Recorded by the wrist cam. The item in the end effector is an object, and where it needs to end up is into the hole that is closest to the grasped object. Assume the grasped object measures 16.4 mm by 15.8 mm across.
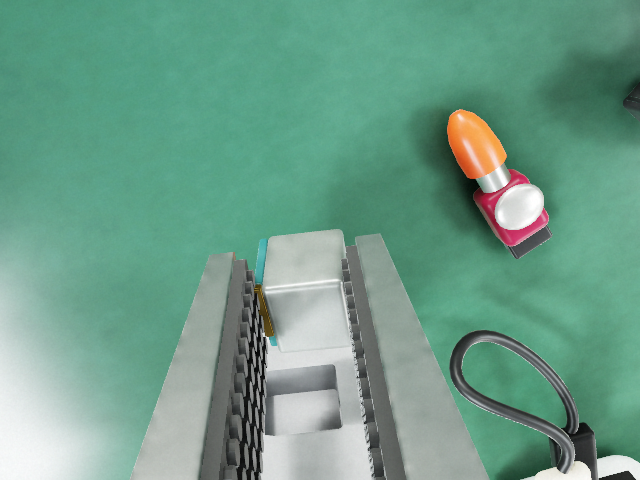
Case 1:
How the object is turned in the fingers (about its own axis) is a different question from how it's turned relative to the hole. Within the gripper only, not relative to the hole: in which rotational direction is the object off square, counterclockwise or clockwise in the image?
Clockwise
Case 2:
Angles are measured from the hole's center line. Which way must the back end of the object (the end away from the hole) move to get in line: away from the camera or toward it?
Toward it
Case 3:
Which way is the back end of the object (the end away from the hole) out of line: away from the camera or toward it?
Away from the camera
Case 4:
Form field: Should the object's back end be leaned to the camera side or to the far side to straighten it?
The back end should be leaned 3° to the camera side.
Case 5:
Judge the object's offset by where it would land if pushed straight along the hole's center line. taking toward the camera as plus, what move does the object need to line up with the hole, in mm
-3.9 mm
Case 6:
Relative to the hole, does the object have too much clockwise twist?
Yes.
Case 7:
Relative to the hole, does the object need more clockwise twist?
No.
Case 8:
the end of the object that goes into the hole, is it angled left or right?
right
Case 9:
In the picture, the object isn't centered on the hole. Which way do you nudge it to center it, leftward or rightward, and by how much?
Leftward, 5.1 mm
